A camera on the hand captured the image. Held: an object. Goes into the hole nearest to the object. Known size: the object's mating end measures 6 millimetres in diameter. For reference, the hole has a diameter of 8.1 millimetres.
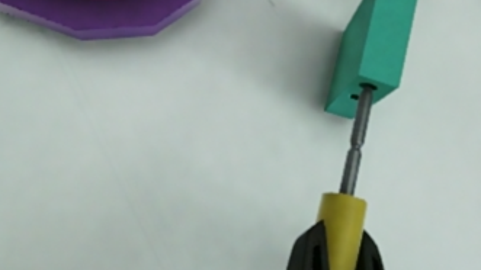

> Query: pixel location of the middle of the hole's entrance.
[368, 86]

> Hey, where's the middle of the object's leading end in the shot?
[368, 88]

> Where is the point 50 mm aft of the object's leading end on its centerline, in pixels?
[344, 204]

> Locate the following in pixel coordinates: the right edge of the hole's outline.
[377, 88]

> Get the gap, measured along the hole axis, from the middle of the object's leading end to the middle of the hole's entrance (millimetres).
1.0 mm

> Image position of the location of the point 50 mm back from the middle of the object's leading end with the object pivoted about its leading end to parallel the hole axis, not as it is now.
[341, 204]

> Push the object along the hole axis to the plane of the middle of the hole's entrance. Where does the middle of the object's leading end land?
[368, 86]

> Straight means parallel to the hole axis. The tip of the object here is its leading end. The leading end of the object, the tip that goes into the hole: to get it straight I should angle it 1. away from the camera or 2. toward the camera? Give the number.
2

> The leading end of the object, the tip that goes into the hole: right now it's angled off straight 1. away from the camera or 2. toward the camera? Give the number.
1
